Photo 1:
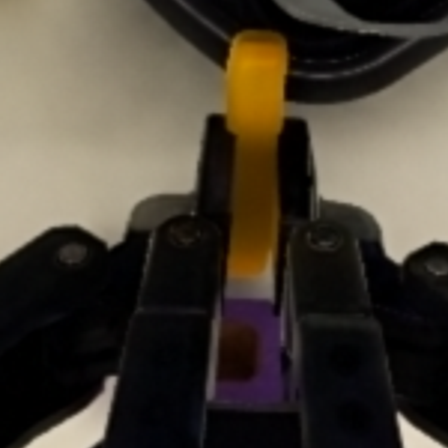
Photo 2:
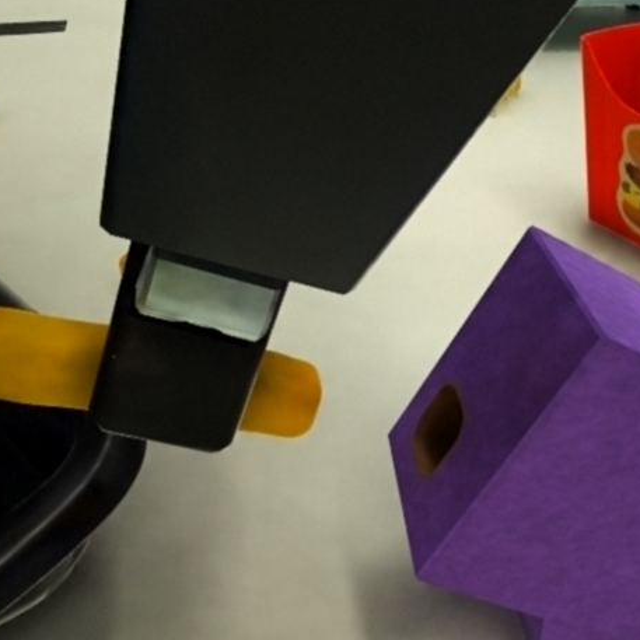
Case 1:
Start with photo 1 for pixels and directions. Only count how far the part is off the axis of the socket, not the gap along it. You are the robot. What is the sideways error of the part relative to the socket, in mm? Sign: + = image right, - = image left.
+1.9 mm
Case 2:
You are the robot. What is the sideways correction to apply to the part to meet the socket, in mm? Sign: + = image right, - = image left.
-1.9 mm
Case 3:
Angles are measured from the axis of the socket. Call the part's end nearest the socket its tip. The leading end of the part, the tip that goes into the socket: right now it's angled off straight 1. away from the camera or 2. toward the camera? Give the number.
2
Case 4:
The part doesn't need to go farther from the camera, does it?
No, it doesn't.
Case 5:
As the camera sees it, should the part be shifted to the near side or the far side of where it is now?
the near side
